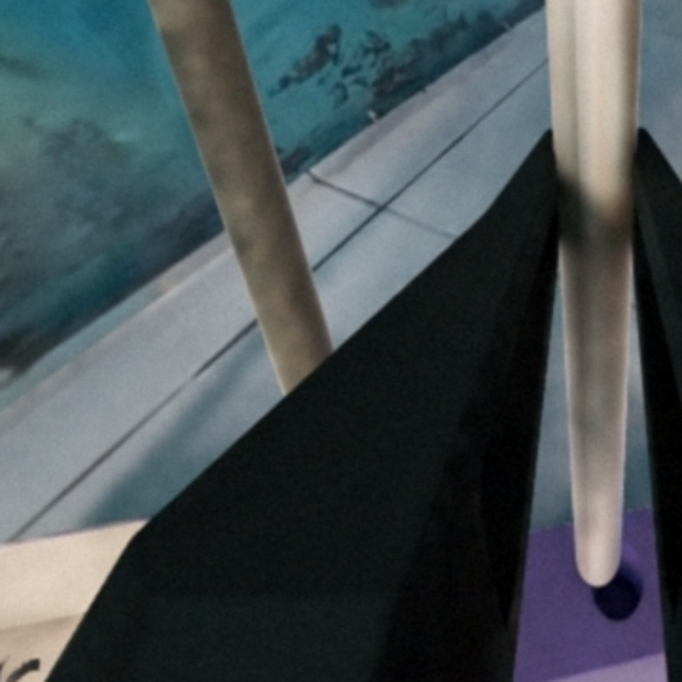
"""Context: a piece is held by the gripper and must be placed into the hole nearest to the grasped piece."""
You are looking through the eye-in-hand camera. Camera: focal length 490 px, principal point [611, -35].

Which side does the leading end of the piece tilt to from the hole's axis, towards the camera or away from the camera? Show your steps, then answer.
If it were straight, the piece would be seen about 22° from end-on
It's seen about 15° from end-on
Its back end leans 22 - 15 = 7° towards the camera, so its leading end points away from the camera
=> Away

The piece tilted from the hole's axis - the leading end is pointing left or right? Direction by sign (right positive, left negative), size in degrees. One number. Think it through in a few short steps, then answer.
Leading end at [598, 551]
50 mm back along its center line: [597, 485]
If it were straight, that would be at [596, 461]
The difference has a component of 1.4 px right
At about 3.2 px/mm, that's 1.4 / 3.2 = 0.4 mm
Its back end leans asin(0.4 / 50) = 0° that way
=> 0

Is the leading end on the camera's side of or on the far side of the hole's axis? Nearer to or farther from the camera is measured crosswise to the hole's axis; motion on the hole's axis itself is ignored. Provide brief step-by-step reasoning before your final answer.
Leading end at [598, 551], hole at [617, 578]
Gap along the axis ≈ 24.9 mm
Pushed straight in, it lands at [598, 590]
Its miss has a component of 11.6 px towards the camera
Scale that way ≈ 4.1 px/mm
Offset = 11.6 / 4.1 = 2.8 mm
=> Camera's side

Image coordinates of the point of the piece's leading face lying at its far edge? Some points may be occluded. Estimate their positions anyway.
[598, 519]

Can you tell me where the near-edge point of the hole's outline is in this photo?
[617, 621]

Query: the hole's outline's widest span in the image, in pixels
81

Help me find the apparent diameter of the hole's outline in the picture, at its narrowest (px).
54

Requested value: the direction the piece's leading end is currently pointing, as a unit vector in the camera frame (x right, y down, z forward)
[-0.01, 0.91, 0.42]
